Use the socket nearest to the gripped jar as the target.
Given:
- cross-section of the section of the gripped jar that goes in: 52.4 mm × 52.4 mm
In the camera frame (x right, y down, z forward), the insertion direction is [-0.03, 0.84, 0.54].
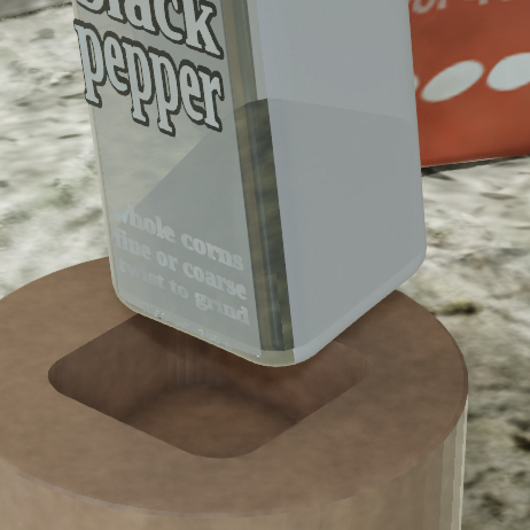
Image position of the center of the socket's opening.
(208, 371)
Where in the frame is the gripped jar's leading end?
(271, 283)
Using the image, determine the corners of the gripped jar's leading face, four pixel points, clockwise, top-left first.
(105, 304), (256, 191), (435, 262), (286, 382)
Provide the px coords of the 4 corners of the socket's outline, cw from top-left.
(26, 378), (193, 280), (388, 363), (225, 469)
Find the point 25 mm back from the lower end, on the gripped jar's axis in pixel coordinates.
(259, 184)
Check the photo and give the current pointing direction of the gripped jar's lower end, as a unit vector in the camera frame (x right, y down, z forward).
[0.07, 0.78, 0.62]
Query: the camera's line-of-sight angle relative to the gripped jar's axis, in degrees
54 deg
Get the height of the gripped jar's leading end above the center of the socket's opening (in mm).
17.9 mm
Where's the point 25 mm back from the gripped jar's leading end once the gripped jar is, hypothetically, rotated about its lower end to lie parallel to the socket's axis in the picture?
(272, 177)
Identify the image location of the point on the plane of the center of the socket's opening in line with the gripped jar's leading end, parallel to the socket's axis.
(269, 356)
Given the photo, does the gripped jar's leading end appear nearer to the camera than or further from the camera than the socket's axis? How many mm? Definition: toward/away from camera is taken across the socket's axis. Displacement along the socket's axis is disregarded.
further, 6.0 mm
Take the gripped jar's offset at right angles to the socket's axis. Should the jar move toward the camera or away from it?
toward
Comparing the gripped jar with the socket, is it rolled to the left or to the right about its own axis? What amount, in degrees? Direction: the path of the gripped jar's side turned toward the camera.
left, 1 deg
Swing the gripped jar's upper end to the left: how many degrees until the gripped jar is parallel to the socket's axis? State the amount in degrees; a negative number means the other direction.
-6
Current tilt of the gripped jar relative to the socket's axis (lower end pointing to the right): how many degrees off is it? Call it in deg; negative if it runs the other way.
6
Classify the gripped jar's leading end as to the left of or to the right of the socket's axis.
right
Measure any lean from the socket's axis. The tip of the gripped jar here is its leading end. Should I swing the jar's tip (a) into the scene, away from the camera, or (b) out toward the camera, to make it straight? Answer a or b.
b
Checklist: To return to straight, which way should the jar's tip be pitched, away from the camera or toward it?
The tip should be pitched 6° toward the camera.
